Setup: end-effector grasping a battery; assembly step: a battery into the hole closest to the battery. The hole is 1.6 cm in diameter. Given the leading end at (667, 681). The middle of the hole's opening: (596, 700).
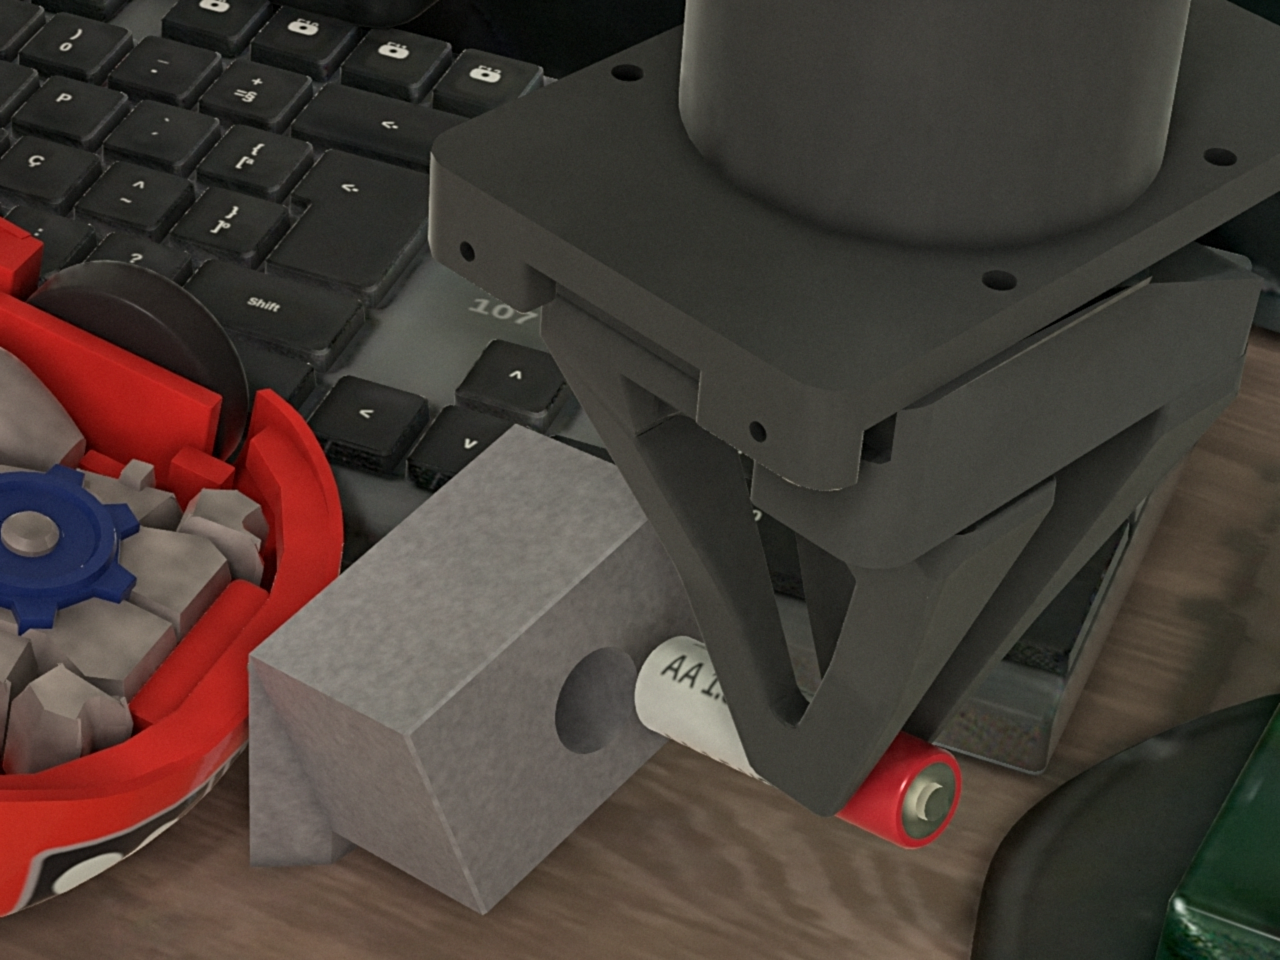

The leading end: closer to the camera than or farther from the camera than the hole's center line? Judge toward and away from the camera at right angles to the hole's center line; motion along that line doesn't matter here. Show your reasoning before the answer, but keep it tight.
Leading end at (667, 681), hole at (596, 700)
Gap along the axis ≈ 8.4 mm
Pushed straight in, it lands at (626, 662)
Its miss has a component of 10.0 px farther from the camera
Scale that way ≈ 4.58 px/mm
Offset = 10.0 / 4.58 = 2.2 mm
=> Farther

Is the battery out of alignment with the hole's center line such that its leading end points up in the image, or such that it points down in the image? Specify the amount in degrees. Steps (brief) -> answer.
Leading end at (667, 681)
50 mm back along its center line: (936, 804)
If it were straight, that would be at (934, 807)
The difference has a component of 3.6 px up in the image
At about 7.66 px/mm, that's 3.6 / 7.66 = 0.5 mm
Its tail end leans asin(0.5 / 50) = 1° that way, so its leading end points down in the image
=> 1 degree down

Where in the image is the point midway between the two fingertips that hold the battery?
(834, 767)

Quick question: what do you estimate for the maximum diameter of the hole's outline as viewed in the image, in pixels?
113

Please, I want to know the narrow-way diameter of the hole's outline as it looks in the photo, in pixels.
73

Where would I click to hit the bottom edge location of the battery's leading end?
(646, 727)

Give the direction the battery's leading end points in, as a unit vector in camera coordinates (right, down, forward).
[-0.70, -0.28, 0.66]

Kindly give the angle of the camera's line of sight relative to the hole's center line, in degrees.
50

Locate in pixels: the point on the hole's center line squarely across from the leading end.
(638, 720)

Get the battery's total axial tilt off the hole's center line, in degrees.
1
